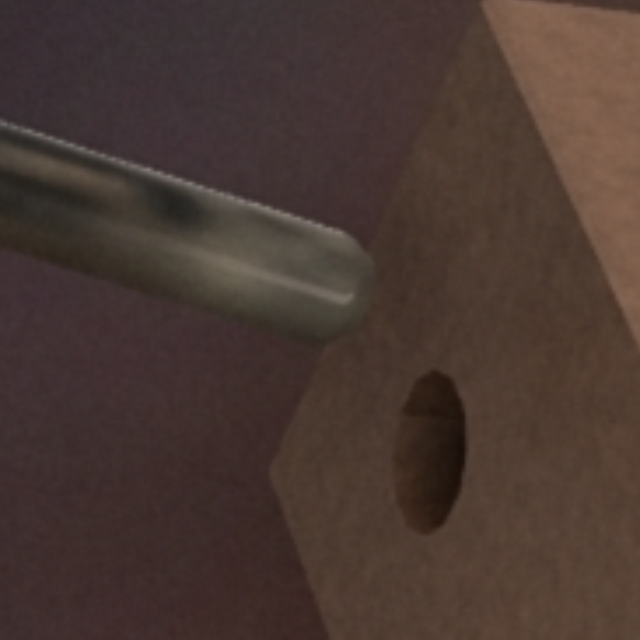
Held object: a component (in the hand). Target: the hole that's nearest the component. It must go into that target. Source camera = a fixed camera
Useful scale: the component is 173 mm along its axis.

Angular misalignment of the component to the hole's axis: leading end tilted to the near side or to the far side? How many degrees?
6 deg to the near side

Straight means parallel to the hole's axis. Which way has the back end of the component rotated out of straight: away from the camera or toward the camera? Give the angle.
Away from the camera, 6°

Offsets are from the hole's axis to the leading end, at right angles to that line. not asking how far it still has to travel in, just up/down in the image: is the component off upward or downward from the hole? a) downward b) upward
b

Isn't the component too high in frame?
Yes

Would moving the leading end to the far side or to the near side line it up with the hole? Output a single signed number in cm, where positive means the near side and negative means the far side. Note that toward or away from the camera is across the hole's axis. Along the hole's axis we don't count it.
-0.66

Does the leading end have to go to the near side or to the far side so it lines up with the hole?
Far side

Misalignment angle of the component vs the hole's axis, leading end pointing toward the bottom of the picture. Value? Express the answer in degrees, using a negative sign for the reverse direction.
12

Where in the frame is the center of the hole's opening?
(429, 452)

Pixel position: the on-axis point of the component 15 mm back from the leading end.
(142, 230)

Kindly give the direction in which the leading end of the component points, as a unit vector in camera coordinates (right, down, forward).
[0.93, 0.29, 0.25]

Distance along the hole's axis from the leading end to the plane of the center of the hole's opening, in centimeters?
0.93 cm

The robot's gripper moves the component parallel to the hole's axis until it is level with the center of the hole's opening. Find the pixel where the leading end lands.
(487, 311)

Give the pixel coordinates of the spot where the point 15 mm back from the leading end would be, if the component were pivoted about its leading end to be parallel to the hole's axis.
(142, 277)

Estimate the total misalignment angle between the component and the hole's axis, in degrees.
13
